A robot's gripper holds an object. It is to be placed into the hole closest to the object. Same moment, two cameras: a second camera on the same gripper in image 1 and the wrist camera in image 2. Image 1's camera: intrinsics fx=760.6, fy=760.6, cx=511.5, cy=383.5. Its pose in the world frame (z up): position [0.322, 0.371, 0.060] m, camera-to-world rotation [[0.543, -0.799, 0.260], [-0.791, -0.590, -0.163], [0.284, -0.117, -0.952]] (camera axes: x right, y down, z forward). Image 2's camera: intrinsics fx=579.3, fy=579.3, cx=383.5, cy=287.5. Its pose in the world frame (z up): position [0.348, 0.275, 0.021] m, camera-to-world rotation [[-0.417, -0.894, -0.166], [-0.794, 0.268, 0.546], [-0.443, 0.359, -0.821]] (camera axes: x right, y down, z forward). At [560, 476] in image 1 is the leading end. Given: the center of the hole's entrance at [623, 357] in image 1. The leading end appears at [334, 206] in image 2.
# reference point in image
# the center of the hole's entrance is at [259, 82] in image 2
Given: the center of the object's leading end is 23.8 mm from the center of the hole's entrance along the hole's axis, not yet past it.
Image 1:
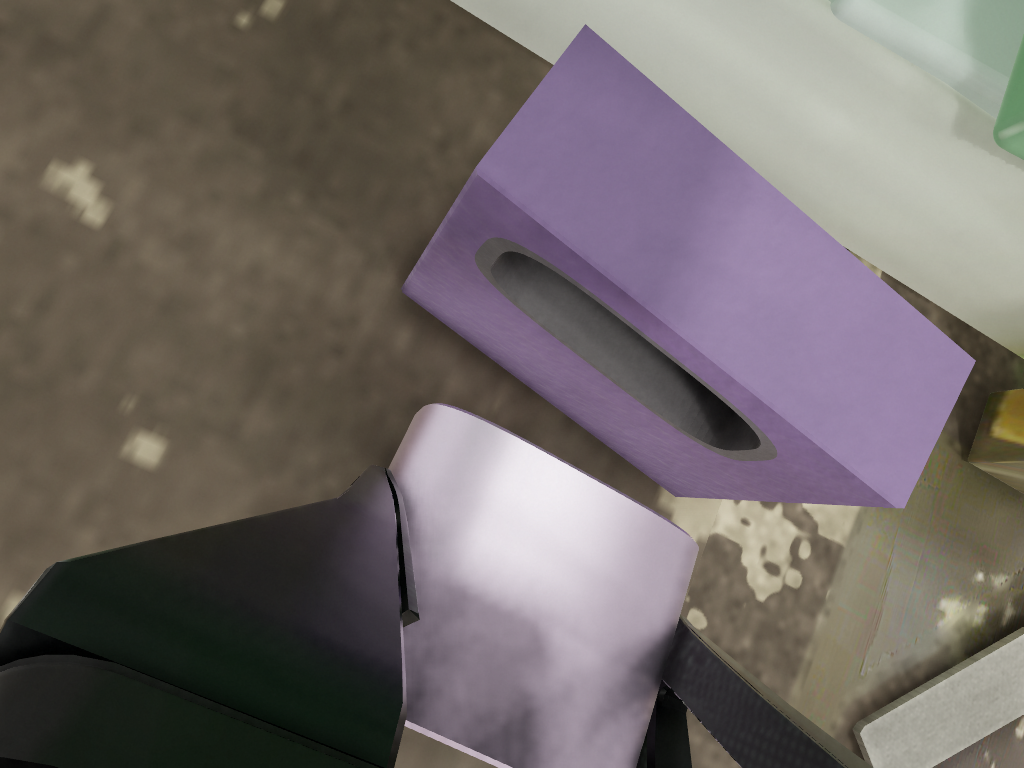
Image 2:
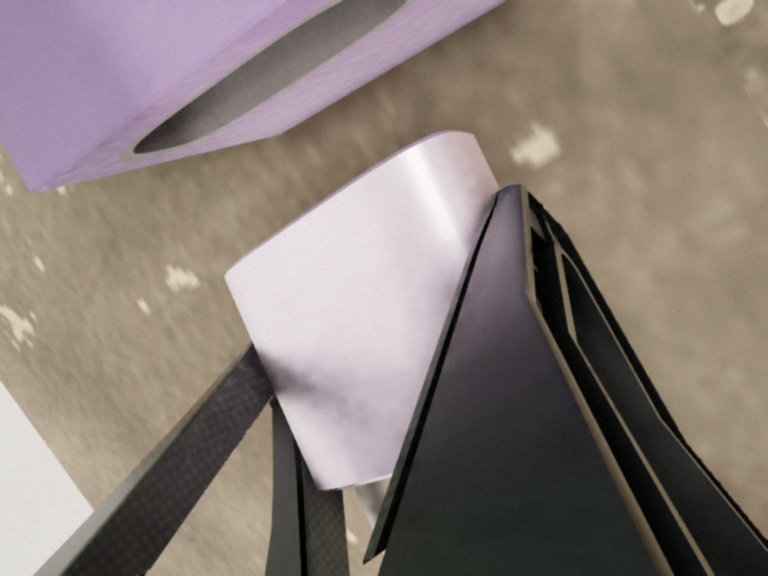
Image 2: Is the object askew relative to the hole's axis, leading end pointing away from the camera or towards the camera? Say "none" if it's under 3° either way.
Away

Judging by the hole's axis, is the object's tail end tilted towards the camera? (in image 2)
Yes

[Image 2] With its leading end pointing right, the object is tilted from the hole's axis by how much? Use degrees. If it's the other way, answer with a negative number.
0.6

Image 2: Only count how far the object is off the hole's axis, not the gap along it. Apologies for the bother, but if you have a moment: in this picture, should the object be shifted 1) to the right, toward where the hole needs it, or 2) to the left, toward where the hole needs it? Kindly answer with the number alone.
2

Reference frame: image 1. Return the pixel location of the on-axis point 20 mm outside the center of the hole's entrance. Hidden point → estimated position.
[564, 450]

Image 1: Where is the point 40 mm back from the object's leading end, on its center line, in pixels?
[468, 713]

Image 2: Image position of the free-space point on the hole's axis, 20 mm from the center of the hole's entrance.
[311, 192]

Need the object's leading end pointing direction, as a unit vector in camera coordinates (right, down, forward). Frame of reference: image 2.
[-0.42, -0.91, 0.07]

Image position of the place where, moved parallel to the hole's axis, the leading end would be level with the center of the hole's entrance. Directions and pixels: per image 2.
[273, 75]

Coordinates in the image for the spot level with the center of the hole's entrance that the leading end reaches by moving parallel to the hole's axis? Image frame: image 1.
[630, 366]

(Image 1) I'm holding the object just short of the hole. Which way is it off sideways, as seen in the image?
Right.

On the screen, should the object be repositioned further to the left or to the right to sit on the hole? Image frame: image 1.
It should be repositioned further to the left.
